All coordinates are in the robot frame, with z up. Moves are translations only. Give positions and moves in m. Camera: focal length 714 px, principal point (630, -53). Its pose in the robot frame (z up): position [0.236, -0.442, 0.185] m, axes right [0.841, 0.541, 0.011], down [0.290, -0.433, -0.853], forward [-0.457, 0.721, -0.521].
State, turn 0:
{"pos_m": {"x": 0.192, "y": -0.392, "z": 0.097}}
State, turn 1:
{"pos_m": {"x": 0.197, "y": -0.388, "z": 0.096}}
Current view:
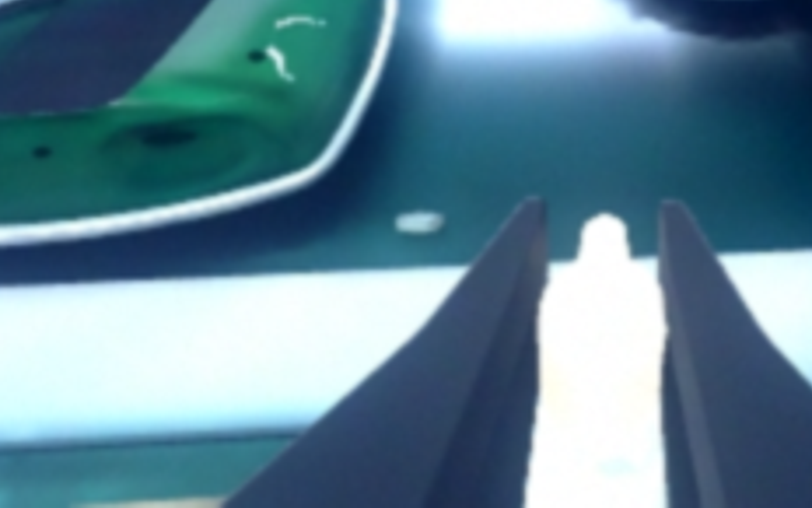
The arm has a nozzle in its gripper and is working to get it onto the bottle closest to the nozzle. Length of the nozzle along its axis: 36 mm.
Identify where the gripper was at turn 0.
{"x": 0.192, "y": -0.392, "z": 0.097}

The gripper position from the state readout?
{"x": 0.197, "y": -0.388, "z": 0.096}

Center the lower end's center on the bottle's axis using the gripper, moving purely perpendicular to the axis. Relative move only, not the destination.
{"x": 0.003, "y": -0.001, "z": 0.000}

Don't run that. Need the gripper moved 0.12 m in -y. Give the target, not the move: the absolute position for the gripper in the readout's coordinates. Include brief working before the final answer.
Now at {"x": 0.197, "y": -0.388, "z": 0.096}
Move by {"x": 0.000, "y": -0.120, "z": 0.000}
x: 0.197 + 0.000 = 0.197
y: -0.388 - 0.120 = -0.508
z: 0.096 + 0.000 = 0.096
Answer: {"x": 0.197, "y": -0.508, "z": 0.096}
